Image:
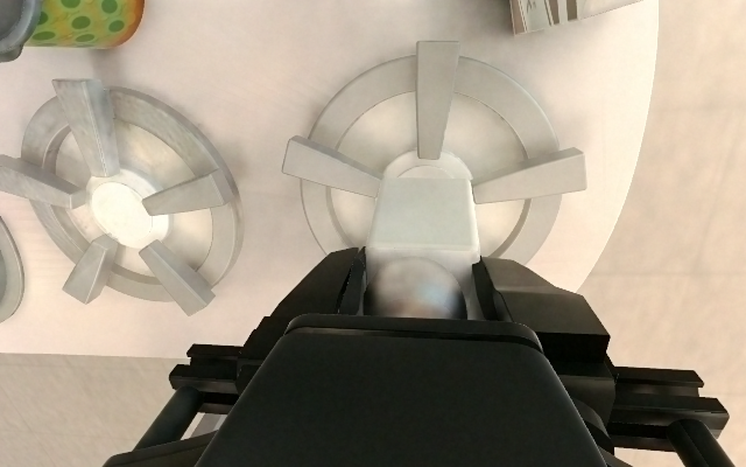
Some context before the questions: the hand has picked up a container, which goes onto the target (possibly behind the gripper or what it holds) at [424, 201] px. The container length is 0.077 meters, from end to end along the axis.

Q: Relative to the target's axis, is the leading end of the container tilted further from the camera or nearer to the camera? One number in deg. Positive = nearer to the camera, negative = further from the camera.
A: -2

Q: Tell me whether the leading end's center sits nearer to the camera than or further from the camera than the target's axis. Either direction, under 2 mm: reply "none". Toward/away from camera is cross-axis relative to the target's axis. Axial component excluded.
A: Nearer

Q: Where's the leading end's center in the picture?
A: x=423, y=219

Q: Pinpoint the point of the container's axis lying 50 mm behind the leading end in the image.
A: x=420, y=283

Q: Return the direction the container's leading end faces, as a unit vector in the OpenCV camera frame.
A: [0.14, -0.40, 0.91]

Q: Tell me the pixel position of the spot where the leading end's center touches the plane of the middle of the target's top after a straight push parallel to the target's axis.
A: x=424, y=192

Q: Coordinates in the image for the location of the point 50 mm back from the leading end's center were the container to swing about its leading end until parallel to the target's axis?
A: x=421, y=288

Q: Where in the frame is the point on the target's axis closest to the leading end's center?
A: x=424, y=230

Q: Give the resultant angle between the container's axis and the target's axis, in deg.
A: 2°
